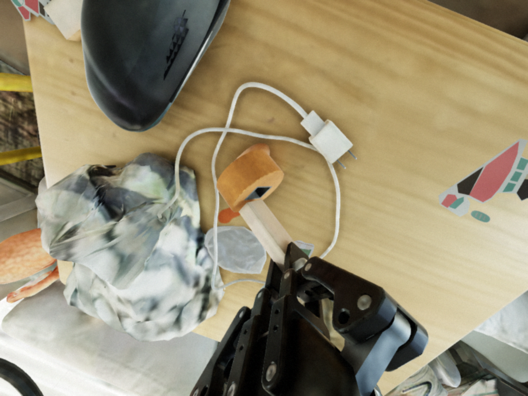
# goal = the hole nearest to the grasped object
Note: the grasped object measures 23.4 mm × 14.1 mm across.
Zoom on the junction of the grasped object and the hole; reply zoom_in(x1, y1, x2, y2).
zoom_in(200, 150, 300, 250)
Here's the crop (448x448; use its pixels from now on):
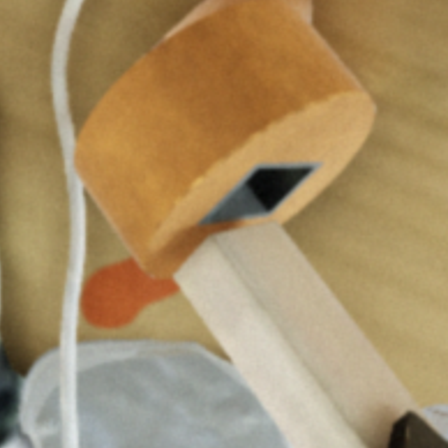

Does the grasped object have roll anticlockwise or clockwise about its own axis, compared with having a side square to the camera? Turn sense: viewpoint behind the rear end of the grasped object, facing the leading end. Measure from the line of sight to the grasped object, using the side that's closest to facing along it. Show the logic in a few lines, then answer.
Across its leading end, its midline runs from [206, 266] to [244, 225]
Square to the camera, that would run from [197, 266] to [252, 226]
So it's rolled about 35° anticlockwise
So: anticlockwise

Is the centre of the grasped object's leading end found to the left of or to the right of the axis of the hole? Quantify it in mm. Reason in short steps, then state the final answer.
Leading end at [225, 246], hole at [263, 192]
Gap along the axis ≈ 4.8 mm
Pushed straight in, it lands at [212, 228]
Its miss has a component of 62.8 px to the left
Scale that way ≈ 4.76 px/mm
Offset = 62.8 / 4.76 = 13.2 mm
So: left, 13.2 mm

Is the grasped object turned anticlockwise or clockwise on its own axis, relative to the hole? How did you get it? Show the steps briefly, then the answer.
Across its leading end, its midline runs from [206, 266] to [244, 225]
Matched to the hole, that would run from [204, 267] to [246, 224]
So it's rolled about 6° anticlockwise
So: anticlockwise

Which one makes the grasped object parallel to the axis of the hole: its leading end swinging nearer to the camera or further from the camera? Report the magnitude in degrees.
0°
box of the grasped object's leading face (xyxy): [170, 217, 276, 276]
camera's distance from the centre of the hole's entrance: 19.6 cm
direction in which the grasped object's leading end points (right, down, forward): [-0.59, -0.76, 0.27]
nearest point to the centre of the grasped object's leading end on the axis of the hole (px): [276, 209]
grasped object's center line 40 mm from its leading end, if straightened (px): [340, 404]
